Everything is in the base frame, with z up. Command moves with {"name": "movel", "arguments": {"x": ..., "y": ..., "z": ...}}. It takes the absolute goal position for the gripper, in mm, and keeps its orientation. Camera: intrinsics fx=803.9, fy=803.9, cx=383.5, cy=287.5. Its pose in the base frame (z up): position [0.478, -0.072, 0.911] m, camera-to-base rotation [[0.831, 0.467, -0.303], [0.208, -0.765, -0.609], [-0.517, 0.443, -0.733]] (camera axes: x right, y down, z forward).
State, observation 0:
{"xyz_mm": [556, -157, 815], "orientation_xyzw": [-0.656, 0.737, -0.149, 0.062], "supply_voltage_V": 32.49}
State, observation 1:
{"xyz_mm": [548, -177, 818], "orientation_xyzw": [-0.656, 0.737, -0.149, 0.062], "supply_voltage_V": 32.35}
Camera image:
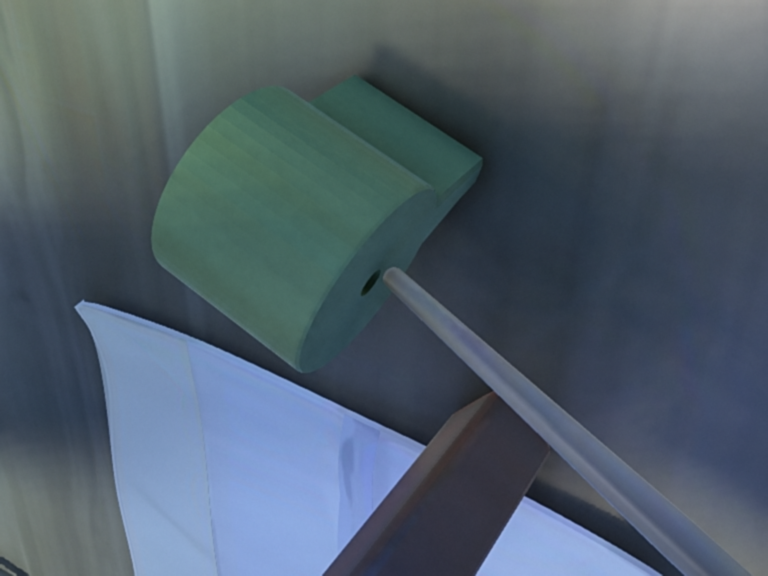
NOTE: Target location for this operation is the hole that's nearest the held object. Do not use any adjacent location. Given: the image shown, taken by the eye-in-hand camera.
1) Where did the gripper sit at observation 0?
[556, -157, 815]

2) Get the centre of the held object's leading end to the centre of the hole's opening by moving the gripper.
{"name": "movel", "arguments": {"x": 546, "y": -181, "z": 819}}

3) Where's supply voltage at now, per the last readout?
32.35 V
